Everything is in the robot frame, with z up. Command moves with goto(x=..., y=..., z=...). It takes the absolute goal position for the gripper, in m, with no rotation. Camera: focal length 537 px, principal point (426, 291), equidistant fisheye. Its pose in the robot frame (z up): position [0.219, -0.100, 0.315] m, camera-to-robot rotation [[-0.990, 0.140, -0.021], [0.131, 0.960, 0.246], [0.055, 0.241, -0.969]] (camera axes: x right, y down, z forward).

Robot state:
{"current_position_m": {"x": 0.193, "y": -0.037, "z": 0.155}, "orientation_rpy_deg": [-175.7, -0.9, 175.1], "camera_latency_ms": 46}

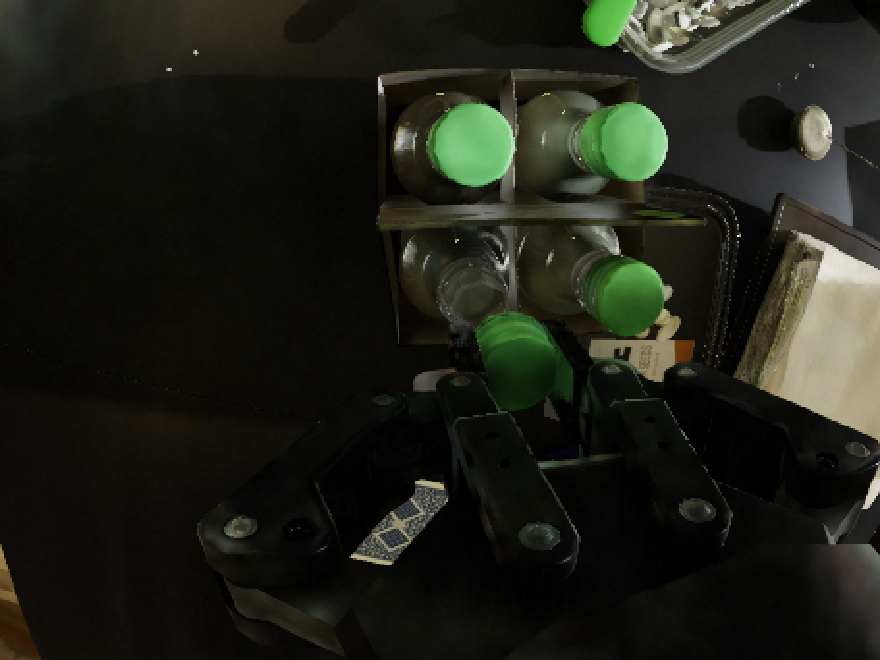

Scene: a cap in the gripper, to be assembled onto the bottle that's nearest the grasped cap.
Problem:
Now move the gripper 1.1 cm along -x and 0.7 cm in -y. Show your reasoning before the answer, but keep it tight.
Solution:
Now at {"x": 0.193, "y": -0.037, "z": 0.155}
Move by {"x": -0.011, "y": -0.007, "z": 0.000}
x: 0.193 - 0.011 = 0.182
y: -0.037 - 0.007 = -0.044
z: 0.155 + 0.000 = 0.155
Answer: goto(x=0.182, y=-0.044, z=0.155)
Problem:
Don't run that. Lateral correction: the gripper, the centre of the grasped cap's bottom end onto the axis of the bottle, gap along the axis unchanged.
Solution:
goto(x=0.199, y=-0.048, z=0.155)
